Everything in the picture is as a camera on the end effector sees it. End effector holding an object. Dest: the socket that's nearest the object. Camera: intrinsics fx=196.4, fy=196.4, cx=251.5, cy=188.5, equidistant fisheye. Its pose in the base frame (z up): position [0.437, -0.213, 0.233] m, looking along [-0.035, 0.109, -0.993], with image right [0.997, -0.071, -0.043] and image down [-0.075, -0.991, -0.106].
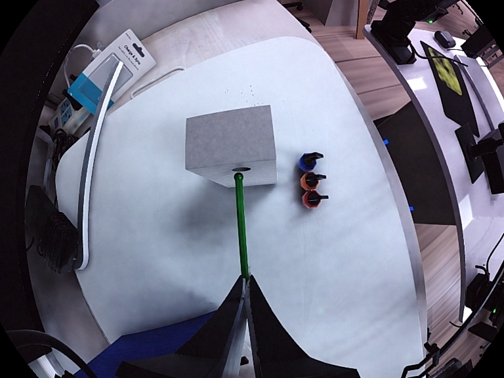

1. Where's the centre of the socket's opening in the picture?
(241, 169)

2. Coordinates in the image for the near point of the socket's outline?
(241, 167)

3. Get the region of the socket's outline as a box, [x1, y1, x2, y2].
[231, 167, 250, 171]

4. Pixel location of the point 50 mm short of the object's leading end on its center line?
(244, 262)

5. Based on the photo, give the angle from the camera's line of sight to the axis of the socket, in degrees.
78 deg

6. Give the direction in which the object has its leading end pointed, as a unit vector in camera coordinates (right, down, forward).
[-0.06, -0.99, 0.12]

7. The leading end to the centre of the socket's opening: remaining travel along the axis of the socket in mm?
2.3 mm

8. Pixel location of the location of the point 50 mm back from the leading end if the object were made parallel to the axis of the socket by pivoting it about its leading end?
(244, 261)

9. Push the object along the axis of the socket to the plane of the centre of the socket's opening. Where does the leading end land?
(238, 168)

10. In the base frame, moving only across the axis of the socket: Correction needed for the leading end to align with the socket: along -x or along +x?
+x

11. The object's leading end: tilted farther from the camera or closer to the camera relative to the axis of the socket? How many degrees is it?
0 deg

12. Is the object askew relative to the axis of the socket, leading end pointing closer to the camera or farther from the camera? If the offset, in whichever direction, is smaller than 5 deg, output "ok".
ok

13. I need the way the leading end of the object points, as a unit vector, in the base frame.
[0.01, 1.00, -0.01]

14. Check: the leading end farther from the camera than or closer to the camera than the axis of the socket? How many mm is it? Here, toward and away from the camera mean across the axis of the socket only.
Unclear from this view: probably between 7.0 mm closer and 5.0 mm farther. I'd look again from closer, or from another side.

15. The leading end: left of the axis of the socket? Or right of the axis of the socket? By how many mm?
Left, 1.8 mm

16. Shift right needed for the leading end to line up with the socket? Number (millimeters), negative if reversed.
1.8

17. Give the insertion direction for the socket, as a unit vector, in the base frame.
[0.00, 1.00, 0.00]

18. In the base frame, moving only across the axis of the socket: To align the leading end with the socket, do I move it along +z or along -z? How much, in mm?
Hard to tell from this view: probably between 14.0 mm -z and 2.0 mm -z. I'd look again from closer, or from another side.
